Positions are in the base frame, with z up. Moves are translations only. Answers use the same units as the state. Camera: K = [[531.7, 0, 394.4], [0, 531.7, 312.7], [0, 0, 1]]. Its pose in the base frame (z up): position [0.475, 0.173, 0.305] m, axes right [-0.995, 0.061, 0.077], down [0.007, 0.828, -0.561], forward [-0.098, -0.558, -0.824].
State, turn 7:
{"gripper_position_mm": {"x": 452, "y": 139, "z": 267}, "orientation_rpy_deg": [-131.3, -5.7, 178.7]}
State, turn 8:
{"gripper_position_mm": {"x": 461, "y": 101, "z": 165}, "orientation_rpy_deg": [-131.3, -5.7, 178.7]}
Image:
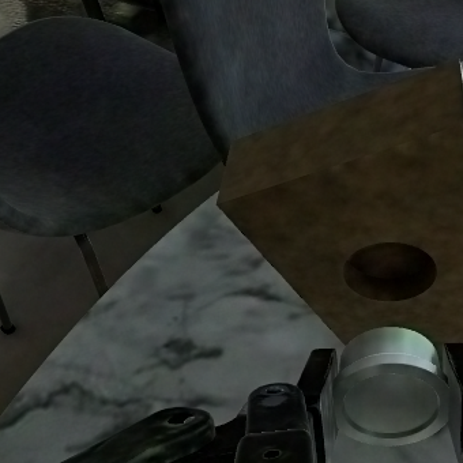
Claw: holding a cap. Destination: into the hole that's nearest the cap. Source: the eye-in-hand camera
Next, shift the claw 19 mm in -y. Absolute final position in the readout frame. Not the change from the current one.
{"x": 461, "y": 82, "z": 165}
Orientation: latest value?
[-131.3, -5.7, 178.7]
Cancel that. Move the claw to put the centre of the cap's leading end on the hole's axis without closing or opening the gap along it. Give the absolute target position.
{"x": 461, "y": 101, "z": 165}
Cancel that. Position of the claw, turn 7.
{"x": 452, "y": 139, "z": 267}
